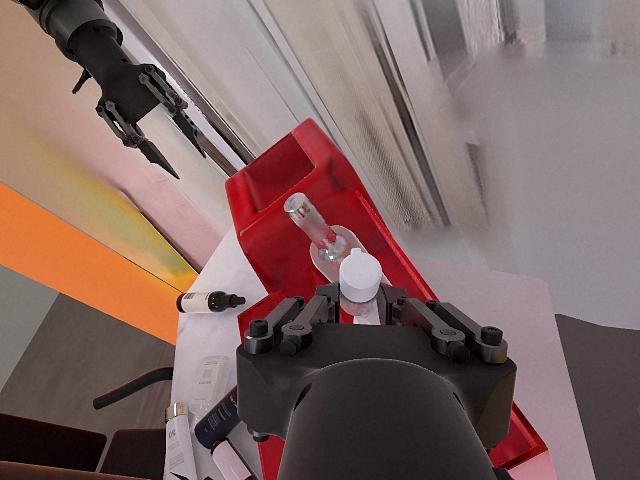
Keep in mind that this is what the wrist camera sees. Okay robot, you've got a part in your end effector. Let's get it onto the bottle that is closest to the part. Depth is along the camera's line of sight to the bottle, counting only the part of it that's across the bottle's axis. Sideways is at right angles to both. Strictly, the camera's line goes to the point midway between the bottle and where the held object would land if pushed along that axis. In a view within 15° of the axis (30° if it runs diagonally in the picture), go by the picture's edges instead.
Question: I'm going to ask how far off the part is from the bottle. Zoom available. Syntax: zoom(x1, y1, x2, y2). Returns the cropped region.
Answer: zoom(280, 240, 410, 370)
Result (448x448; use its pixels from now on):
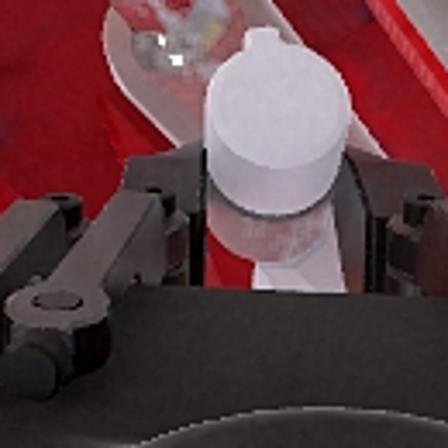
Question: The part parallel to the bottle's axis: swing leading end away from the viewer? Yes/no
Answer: no
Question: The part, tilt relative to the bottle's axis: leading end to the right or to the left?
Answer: left
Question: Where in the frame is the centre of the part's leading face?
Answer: (265, 202)
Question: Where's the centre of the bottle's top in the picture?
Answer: (286, 224)
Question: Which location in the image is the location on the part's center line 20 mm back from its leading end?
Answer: (270, 161)
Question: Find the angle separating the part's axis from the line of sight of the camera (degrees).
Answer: 21
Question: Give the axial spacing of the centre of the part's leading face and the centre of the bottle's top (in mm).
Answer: 9.3
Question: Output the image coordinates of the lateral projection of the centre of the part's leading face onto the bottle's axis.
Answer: (266, 204)
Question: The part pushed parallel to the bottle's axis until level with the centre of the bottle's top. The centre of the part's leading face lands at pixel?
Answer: (284, 222)
